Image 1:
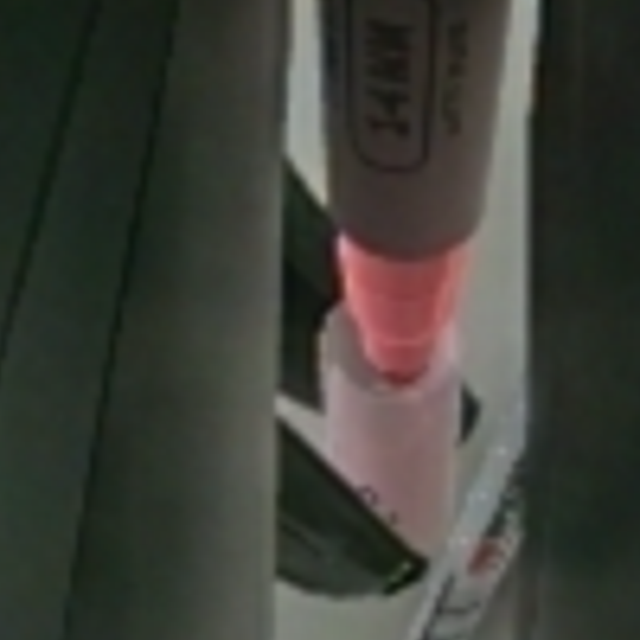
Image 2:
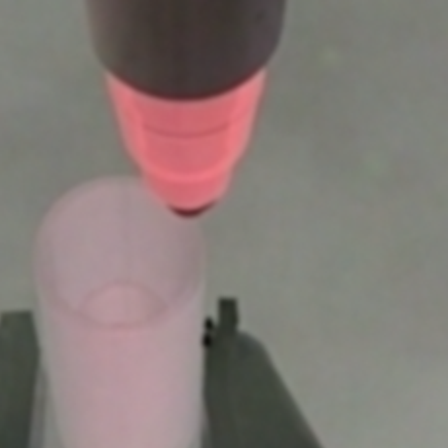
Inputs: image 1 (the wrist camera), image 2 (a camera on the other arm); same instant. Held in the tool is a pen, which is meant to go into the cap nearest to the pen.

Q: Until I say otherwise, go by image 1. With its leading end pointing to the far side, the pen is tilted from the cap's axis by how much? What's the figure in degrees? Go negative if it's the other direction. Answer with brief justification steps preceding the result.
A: If it were straight, the pen would be seen about 27° from end-on
It's seen about 29° from end-on
Its rear end leans 29 - 27 = 2° to the far side, so its leading end points to the near side
So: -2
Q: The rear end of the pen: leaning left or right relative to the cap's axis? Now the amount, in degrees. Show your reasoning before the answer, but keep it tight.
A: Leading end at (397, 381)
30 mm back along its center line: (405, 168)
If it were straight, that would be at (401, 177)
The difference has a component of 3.6 px right
At about 14.87 px/mm, that's 3.6 / 14.87 = 0.2 mm
Its rear end leans asin(0.2 / 30) = 0° that way
So: 0 degrees
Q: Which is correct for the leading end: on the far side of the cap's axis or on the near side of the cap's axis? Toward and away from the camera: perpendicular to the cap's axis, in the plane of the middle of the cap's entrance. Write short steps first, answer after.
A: Image 1: leading end at (397, 381), cap at (393, 342)
Image 2: leading end at (191, 206), cap at (119, 253)
Let g be the gap along the axis, d the offset away from image 1's camera, and s the offset to the right in image 1
s ≈ 0.5 mm
In image 1 it looks -3.4 mm out along the axis: 0.48 g + 0.88 d = -3.4
In image 2 it looks 5.3 mm across the axis (right is positive): -0.96 d - 0.28 s = 5.3
Solving: g = 3.3 mm, d = -5.7 mm
So: Near side
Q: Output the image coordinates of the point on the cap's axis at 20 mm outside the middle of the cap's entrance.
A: (394, 217)
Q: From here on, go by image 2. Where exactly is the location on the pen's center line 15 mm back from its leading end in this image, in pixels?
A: (190, 109)
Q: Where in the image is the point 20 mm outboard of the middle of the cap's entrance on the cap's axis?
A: (113, 129)
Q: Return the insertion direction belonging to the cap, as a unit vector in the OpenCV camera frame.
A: [0.03, 0.47, 0.88]
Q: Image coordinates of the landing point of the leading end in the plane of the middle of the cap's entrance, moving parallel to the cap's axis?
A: (190, 224)
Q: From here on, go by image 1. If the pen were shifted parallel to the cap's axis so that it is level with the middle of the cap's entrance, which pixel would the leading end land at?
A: (397, 398)
